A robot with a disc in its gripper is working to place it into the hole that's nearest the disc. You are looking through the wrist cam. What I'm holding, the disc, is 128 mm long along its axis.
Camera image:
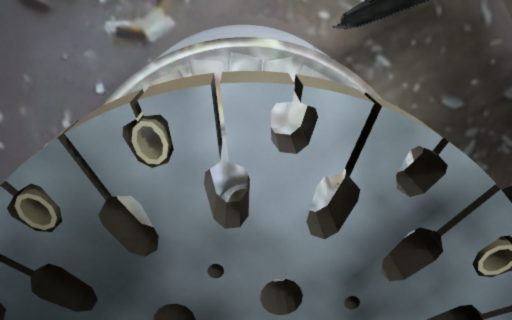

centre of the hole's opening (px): (245, 214)
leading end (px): (245, 204)
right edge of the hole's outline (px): (278, 213)
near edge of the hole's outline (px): (244, 183)
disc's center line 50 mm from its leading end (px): (247, 277)
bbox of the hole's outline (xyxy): [212, 183, 278, 243]
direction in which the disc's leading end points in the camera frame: [-0.03, -0.33, 0.94]
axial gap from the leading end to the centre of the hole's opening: 2.6 mm
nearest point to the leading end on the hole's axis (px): (245, 216)
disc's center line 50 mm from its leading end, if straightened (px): (247, 274)
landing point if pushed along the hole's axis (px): (245, 201)

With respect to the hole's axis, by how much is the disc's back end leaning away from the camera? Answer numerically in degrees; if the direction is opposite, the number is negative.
1

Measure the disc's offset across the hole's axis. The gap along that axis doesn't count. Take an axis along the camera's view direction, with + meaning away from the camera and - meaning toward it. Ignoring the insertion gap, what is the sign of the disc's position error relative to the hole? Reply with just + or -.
-
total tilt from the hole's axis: 1°
